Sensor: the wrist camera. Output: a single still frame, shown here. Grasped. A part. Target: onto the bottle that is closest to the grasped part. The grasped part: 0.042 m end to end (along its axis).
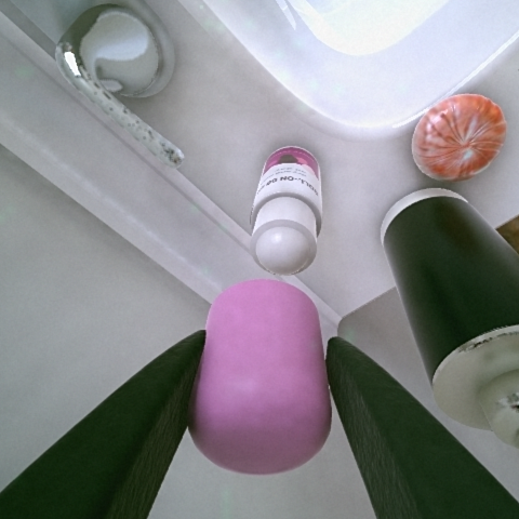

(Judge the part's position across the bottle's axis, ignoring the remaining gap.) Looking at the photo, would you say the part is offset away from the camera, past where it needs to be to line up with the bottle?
No

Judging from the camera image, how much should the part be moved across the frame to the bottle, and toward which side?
3.7 mm toward the right

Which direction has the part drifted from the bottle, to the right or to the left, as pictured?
It has drifted to the left.

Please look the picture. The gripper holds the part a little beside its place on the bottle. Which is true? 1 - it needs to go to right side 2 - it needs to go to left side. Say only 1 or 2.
1

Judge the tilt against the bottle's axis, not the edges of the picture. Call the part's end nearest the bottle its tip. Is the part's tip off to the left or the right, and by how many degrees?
The left, 4°

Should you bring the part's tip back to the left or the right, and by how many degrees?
The right, 4°

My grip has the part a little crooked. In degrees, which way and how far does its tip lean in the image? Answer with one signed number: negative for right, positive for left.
4°
